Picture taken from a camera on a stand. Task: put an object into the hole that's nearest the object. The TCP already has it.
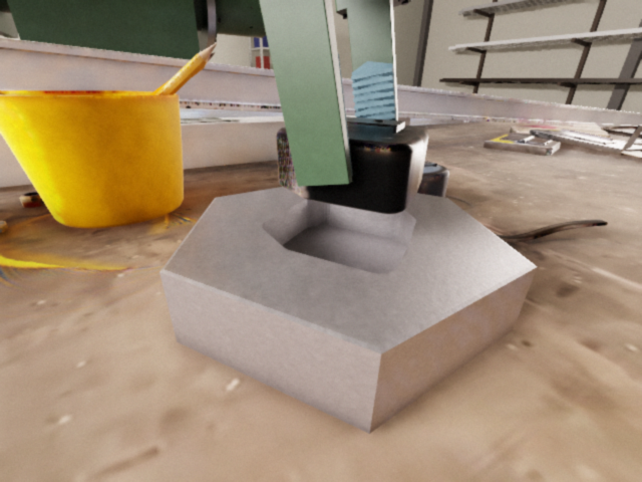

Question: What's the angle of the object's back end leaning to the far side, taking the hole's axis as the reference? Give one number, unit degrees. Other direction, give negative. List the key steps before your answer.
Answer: If it were straight, the object would be seen about 74° from end-on
It's seen about 74° from end-on
Its back end leans 74 - 74 = 0°
So: 0
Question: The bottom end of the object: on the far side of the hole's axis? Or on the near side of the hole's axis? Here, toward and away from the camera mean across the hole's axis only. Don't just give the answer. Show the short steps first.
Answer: Leading end at (353, 184), hole at (342, 224)
Gap along the axis ≈ 15.3 mm
Pushed straight in, it lands at (351, 211)
Its miss has a component of 13.5 px to the far side
Scale that way ≈ 0.7 px/mm
Offset = 13.5 / 0.7 = 19.3 mm
So: Far side
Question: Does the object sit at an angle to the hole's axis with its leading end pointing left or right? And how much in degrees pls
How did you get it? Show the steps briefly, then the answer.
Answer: Leading end at (353, 184)
30 mm back along its center line: (356, 126)
If it were straight, that would be at (357, 126)
The difference has a component of 0.4 px left
At about 2.0 px/mm, that's 0.4 / 2.0 = 0.2 mm
Its back end leans asin(0.2 / 30) = 0° that way
So: 0°
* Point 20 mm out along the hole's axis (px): (344, 186)
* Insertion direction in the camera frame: [-0.02, 0.89, 0.45]
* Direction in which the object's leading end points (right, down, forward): [-0.01, 0.89, 0.45]
